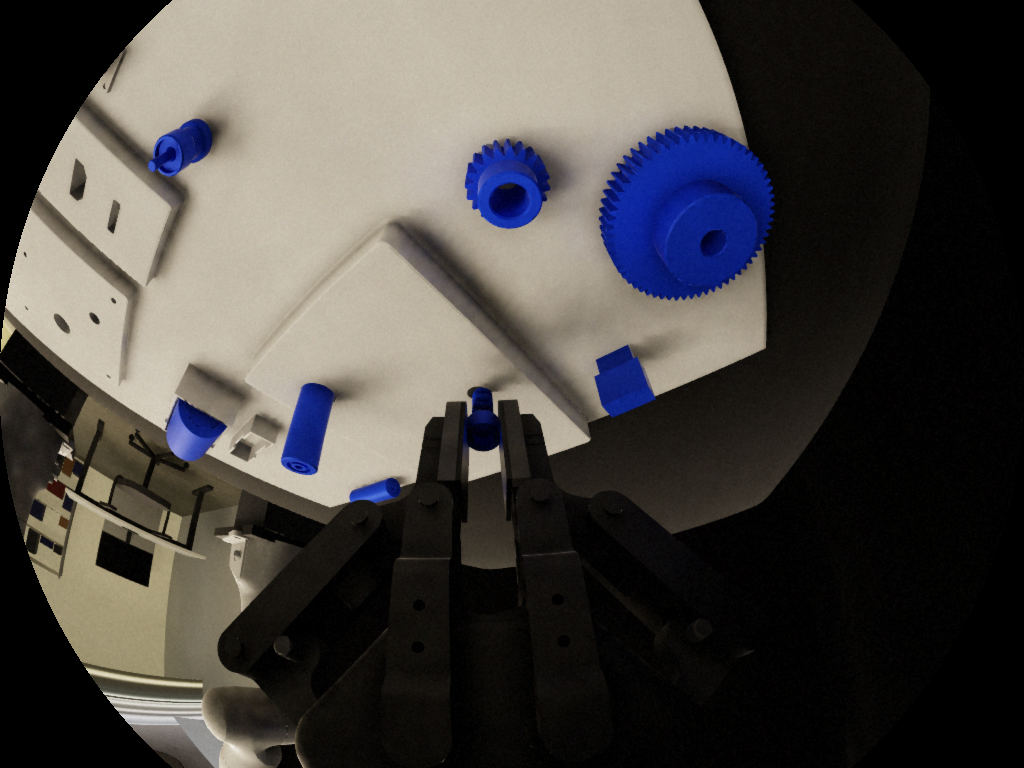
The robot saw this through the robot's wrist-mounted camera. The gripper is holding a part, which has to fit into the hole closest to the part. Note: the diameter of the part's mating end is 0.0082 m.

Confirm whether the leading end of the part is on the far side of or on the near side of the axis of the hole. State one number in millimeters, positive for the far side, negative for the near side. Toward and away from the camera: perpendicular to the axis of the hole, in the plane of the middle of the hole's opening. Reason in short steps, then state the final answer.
Leading end at [482, 395], hole at [478, 393]
Gap along the axis ≈ 3.6 mm
Pushed straight in, it lands at [482, 388]
Its miss has a component of 4.7 px to the near side
Scale that way ≈ 1.42 px/mm
Offset = 4.7 / 1.42 = 3.3 mm
Answer: -3.3
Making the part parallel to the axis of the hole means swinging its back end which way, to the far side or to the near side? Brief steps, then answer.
If it were straight, the part would be seen about 54° from end-on
It's seen about 31° from end-on
Its back end leans 54 - 31 = 23° to the near side, so its leading end points to the far side
Answer: Far side
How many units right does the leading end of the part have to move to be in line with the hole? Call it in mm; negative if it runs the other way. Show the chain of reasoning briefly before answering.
Leading end at [482, 395], hole at [478, 393]
Gap along the axis ≈ 3.6 mm
Pushed straight in, it lands at [482, 388]
Its miss has a component of 4.3 px right
Scale that way ≈ 2.38 px/mm
Offset = 4.3 / 2.38 = 1.8 mm
Answer: -1.8
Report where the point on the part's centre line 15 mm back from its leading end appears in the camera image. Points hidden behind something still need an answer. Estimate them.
[482, 415]
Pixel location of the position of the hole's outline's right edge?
[488, 393]
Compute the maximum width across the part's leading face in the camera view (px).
20
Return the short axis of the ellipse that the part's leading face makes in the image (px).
17
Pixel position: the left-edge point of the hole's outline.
[467, 393]
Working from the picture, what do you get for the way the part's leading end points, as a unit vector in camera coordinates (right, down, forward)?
[-0.08, -0.49, 0.87]
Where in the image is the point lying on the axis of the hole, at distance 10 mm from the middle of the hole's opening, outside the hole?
[478, 413]
